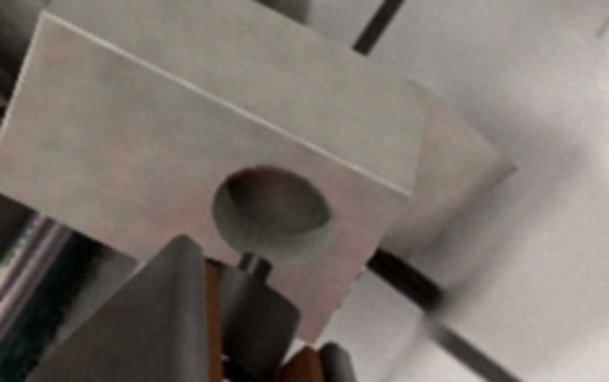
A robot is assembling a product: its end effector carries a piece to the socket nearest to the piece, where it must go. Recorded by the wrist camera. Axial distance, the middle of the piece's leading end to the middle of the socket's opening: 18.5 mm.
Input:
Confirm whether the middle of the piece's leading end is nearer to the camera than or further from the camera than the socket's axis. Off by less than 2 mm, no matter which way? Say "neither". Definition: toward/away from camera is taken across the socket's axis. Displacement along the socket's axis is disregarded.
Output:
nearer
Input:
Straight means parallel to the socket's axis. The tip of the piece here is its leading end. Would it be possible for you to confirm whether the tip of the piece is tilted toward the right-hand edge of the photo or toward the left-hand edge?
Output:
It is tilted toward the right-hand edge.
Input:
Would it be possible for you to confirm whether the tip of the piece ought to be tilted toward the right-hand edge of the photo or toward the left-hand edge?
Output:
It ought to be tilted toward the left-hand edge.
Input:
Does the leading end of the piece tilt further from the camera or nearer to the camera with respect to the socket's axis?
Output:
nearer
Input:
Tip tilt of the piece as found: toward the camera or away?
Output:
As found, the tip is tilted 33.7° toward the camera.
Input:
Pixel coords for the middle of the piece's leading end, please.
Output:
(258, 260)
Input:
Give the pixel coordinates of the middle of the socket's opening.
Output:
(272, 217)
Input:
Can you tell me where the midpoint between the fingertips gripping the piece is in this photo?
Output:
(191, 368)
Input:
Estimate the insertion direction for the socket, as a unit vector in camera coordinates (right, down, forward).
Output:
[0.18, -0.43, 0.88]
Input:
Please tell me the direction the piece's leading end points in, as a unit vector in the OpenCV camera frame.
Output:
[0.43, -0.77, 0.47]
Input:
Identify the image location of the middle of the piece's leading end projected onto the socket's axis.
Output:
(239, 306)
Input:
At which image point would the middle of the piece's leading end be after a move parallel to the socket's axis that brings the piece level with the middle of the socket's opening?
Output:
(290, 175)
